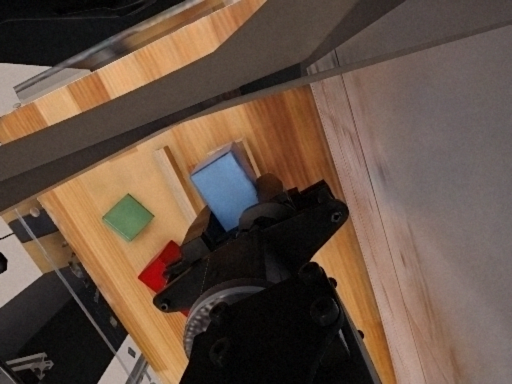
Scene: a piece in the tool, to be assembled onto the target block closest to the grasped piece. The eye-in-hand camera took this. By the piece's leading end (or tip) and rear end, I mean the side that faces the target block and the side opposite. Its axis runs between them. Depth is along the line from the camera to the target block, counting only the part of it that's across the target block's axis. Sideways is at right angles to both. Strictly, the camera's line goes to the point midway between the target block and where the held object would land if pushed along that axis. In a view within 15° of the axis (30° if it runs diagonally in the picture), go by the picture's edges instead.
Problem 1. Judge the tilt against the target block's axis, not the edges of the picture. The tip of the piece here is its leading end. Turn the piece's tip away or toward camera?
toward

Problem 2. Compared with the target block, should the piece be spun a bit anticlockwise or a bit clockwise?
clockwise

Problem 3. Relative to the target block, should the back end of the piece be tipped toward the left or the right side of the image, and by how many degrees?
Toward the left side, 3 degrees

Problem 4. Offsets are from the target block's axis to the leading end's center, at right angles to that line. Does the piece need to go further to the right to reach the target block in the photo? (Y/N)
N

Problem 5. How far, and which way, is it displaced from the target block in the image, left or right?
1 mm right

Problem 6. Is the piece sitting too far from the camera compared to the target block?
No

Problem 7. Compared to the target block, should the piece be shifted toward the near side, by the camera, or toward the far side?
Toward the far side, 3 mm.

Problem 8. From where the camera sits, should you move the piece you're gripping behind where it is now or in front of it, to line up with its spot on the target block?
Behind
